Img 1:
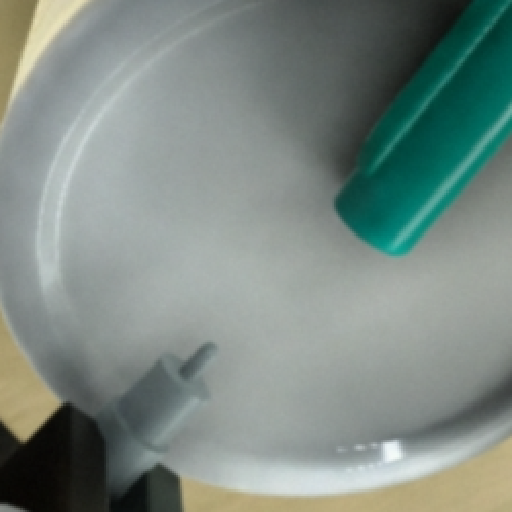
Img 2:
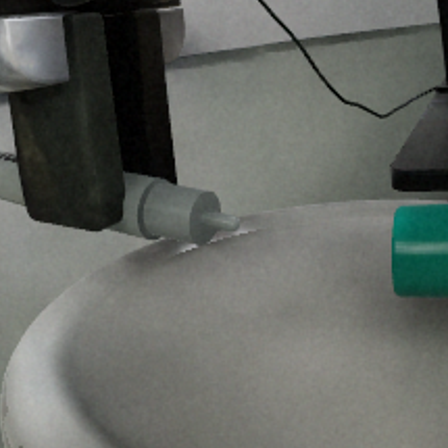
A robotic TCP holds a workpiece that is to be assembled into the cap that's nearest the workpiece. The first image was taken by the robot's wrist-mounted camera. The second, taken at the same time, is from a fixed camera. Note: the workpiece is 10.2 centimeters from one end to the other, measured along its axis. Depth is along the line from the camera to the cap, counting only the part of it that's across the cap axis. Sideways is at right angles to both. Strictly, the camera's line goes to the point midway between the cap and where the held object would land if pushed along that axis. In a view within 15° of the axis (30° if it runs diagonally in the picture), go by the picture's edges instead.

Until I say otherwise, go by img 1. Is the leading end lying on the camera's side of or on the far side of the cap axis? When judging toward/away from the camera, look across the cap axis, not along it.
camera's side
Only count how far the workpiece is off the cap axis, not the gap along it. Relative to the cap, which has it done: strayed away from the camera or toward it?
toward
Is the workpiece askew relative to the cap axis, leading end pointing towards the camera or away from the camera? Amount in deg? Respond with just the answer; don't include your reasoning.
11 degrees away
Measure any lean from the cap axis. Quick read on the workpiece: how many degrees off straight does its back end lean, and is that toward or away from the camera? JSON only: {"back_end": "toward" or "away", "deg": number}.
{"back_end": "toward", "deg": 11}
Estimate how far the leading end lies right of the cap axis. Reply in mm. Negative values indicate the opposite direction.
-6.1
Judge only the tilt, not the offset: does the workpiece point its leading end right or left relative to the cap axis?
right
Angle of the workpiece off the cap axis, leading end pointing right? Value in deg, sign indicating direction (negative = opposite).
4
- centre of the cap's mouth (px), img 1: (369, 226)
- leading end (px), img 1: (216, 344)
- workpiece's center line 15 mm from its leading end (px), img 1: (148, 416)
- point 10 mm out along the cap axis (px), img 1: (325, 279)
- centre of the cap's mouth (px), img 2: (398, 251)
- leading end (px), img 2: (239, 225)
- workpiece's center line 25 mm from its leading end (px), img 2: (124, 201)
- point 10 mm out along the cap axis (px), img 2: (327, 251)
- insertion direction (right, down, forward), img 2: [0.88, -0.05, -0.47]
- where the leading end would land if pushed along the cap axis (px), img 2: (404, 223)
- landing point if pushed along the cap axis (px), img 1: (325, 206)
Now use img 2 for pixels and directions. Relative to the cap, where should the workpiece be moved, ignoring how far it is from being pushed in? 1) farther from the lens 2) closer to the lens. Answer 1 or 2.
2
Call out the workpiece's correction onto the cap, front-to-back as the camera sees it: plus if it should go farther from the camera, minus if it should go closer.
-6.5 mm
